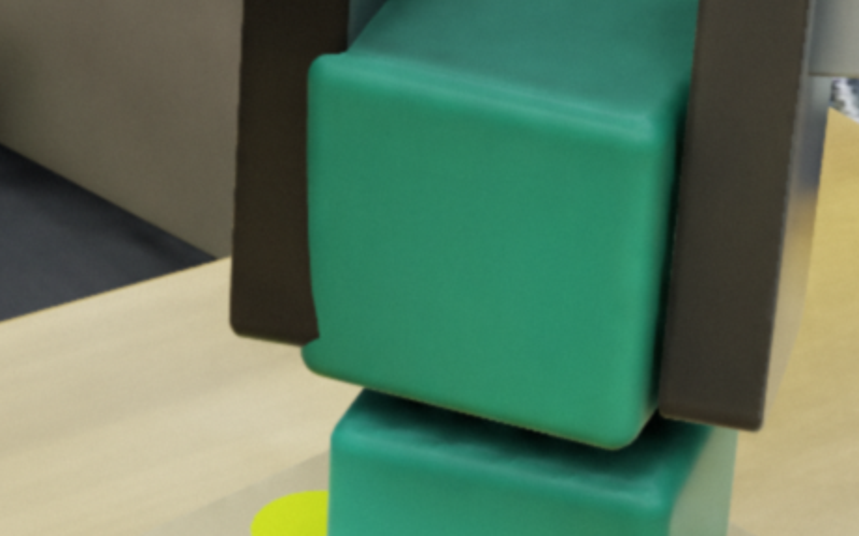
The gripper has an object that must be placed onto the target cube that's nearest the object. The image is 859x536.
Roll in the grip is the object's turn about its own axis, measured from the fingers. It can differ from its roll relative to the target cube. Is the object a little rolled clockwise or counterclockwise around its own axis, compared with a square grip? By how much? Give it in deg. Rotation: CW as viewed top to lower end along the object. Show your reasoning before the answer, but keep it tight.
Across its lower end, its midline runs from (366, 302) to (686, 380)
Square in the fingers, that would run from (358, 311) to (692, 369)
So it's rolled about 7° clockwise
=> Clockwise, 7°

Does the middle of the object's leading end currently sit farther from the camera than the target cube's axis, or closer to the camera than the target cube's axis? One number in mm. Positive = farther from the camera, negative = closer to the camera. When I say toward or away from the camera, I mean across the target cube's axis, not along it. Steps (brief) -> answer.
Lower end at (523, 340), target cube at (547, 376)
Gap along the axis ≈ 2.9 mm
Pushed straight on, it lands at (521, 374)
Its miss has a component of 1.0 px farther from the camera
Scale that way ≈ 6.88 px/mm
Offset = 1.0 / 6.88 = 0.1 mm
=> 0.1

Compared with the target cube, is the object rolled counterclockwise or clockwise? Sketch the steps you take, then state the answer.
Across its lower end, its midline runs from (366, 302) to (686, 380)
Matched to the target cube, that would run from (362, 307) to (689, 374)
So it's rolled about 4° clockwise
=> Clockwise

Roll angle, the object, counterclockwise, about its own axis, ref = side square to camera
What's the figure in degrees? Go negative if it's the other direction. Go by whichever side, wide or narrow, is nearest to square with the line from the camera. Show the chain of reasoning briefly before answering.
Across its lower end, its midline runs from (366, 302) to (686, 380)
Square to the camera, that would run from (351, 329) to (695, 351)
So it's rolled about 20° clockwise
=> -20

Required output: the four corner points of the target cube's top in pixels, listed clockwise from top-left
(443, 268), (750, 332), (665, 499), (325, 425)

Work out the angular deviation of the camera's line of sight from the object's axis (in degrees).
60°

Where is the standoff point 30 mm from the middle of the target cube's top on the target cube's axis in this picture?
(573, 8)

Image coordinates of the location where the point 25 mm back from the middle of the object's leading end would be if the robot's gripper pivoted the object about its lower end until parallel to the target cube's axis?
(544, 32)

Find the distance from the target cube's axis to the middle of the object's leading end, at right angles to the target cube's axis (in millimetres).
1.9 mm
